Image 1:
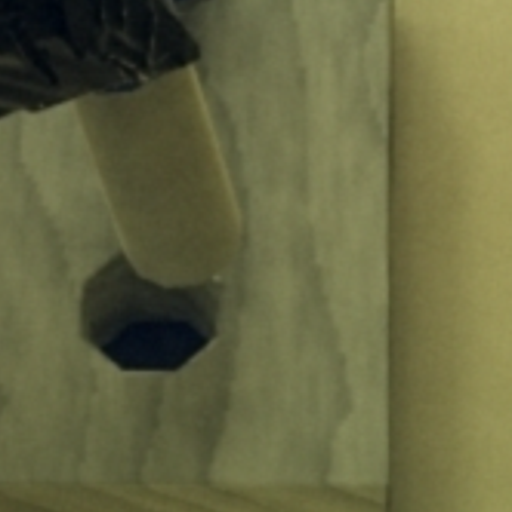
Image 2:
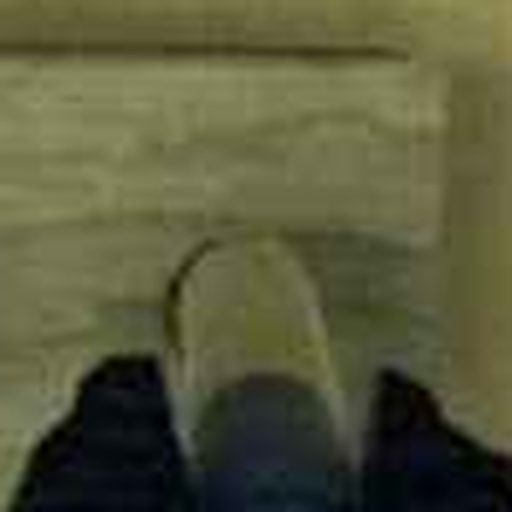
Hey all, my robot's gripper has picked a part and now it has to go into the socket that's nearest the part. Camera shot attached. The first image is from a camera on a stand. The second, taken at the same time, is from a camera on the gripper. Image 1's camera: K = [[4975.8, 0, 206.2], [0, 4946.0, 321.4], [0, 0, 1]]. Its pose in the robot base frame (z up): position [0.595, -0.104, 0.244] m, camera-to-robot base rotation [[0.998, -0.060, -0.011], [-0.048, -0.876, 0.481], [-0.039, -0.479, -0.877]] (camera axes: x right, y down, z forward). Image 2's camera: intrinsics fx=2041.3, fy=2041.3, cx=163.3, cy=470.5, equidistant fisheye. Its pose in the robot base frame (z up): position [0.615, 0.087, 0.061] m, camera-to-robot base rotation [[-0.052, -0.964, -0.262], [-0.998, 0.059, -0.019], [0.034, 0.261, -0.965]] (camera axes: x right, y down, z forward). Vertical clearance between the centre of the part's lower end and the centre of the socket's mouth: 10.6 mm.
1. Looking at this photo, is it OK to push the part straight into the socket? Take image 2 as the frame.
No. Swing the part's tail end 7° toward the top of the picture, pivoting on its leading end. Shift the part 2.9 mm toward the bottom of the picture. Then slide it straight in.
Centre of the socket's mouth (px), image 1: (151, 309)
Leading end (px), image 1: (183, 238)
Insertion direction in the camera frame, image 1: [0.04, 0.48, 0.88]
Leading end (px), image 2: (245, 298)
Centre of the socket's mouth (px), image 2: (236, 311)
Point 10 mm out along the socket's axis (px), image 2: (246, 338)
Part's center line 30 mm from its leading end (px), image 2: (271, 467)
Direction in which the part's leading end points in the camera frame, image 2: [-0.01, -0.38, 0.92]
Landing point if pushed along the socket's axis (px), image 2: (235, 272)
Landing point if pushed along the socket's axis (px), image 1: (189, 307)
